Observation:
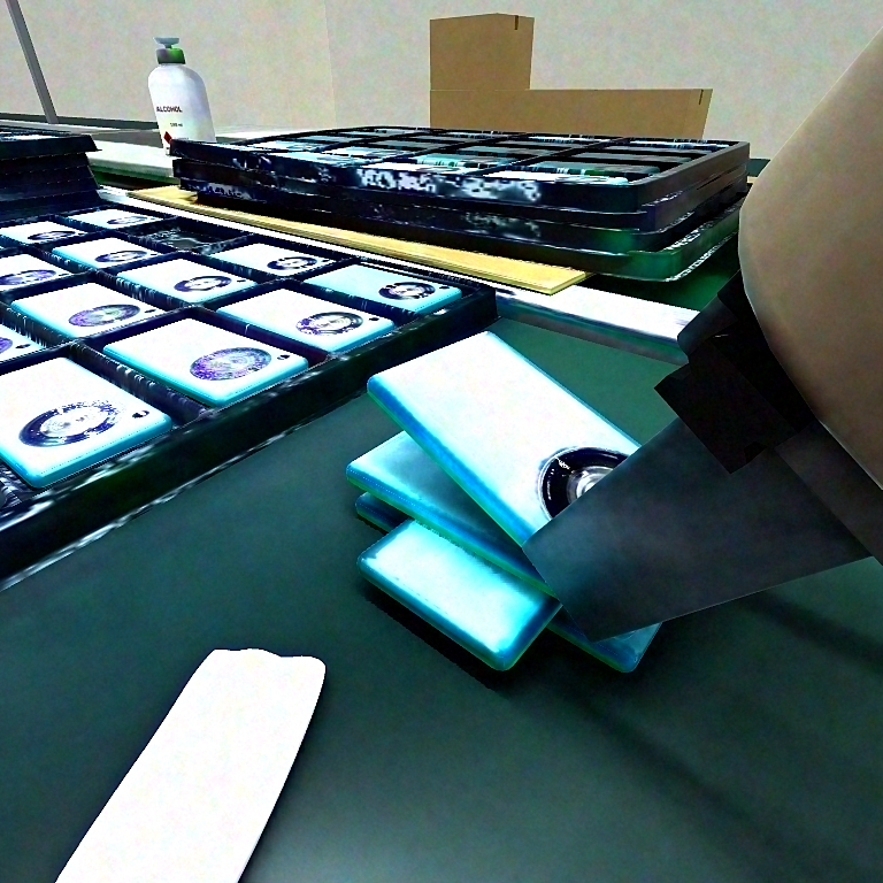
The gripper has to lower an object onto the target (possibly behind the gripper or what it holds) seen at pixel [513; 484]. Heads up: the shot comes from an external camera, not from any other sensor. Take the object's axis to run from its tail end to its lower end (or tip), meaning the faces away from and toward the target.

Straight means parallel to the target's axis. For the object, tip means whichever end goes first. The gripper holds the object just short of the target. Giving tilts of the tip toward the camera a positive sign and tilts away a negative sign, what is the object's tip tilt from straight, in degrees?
-11°

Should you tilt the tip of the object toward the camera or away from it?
toward

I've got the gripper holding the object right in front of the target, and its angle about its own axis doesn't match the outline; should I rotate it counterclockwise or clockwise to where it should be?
Rotate it 10° counterclockwise.

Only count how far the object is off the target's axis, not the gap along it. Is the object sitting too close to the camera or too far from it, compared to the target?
Too close

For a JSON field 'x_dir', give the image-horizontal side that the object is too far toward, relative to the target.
right

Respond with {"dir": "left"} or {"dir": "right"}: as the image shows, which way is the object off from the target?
{"dir": "right"}

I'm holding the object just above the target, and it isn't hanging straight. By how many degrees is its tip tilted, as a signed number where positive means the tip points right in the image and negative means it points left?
-10°

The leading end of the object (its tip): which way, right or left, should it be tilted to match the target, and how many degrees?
Right, 10°
